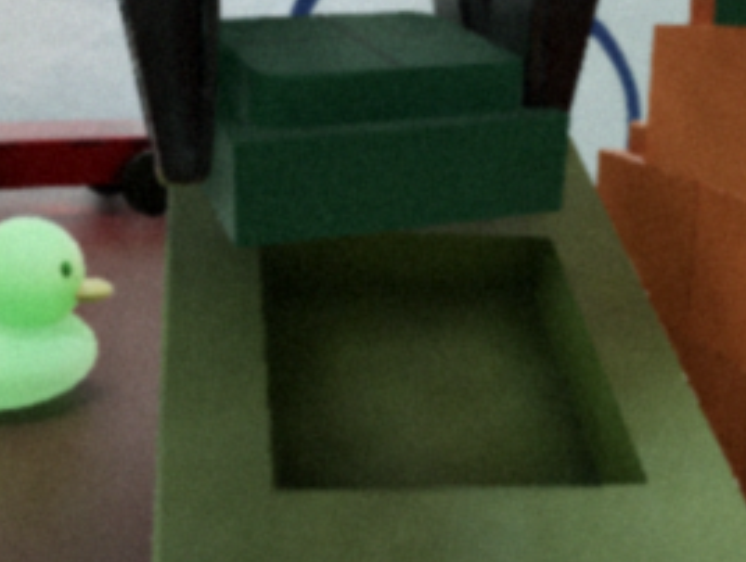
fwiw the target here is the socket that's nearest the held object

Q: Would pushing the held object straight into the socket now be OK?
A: No. Swing the held object's rear end 10° right and 16° toward the camera, pivoting on its leading end. Turn it 11° clockwise, as seen from its rear end. Shift the held object 12.0 mm right and 9.5 mm toward the camera. Then slide it straight in.
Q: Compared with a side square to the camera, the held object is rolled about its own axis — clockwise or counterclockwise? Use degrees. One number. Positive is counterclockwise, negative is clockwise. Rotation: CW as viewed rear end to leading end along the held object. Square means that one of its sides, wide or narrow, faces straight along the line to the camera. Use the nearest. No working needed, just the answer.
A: 19
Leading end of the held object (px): (352, 173)
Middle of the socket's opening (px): (434, 343)
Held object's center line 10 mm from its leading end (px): (354, 77)
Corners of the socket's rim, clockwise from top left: (257, 227), (550, 237), (649, 484), (273, 491)
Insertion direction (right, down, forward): [-0.16, 0.78, 0.60]
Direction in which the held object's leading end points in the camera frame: [-0.03, 0.94, 0.34]
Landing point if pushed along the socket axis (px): (337, 257)
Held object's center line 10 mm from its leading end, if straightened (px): (367, 91)
